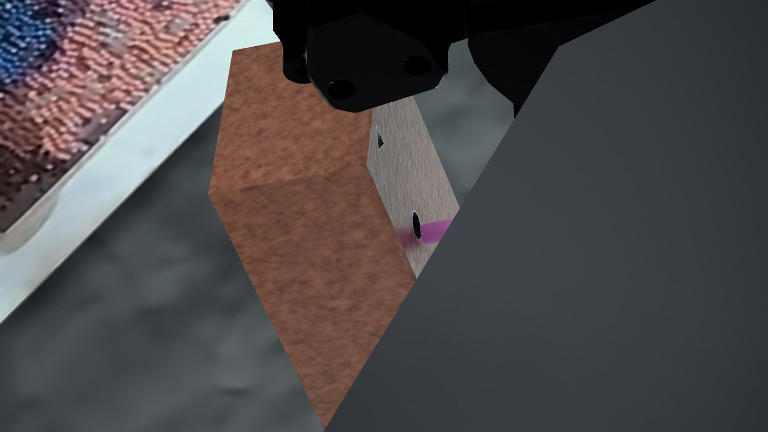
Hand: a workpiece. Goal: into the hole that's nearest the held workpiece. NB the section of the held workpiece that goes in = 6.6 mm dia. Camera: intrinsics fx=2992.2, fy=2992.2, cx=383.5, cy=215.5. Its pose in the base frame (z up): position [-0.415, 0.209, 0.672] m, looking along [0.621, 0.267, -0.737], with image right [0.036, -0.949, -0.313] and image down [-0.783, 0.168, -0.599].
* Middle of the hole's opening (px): [416, 225]
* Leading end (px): [422, 234]
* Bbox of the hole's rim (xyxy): [412, 211, 420, 239]
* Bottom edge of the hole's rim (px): [419, 239]
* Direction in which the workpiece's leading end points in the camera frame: [-0.97, 0.18, 0.18]
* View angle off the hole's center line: 75°
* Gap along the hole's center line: 1 mm
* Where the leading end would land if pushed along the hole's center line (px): [419, 235]
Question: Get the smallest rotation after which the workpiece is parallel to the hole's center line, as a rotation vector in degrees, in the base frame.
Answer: [-4, 0, -3]
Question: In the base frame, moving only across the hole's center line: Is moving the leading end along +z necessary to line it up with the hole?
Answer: Yes
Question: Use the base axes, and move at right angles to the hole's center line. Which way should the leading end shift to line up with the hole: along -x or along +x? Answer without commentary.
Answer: +x
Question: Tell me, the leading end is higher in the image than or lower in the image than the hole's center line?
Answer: Lower
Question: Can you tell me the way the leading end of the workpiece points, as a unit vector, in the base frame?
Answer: [-0.06, 1.00, 0.07]
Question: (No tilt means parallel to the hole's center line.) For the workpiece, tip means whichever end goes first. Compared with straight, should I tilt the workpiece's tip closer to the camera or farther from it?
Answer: Farther from the camera.
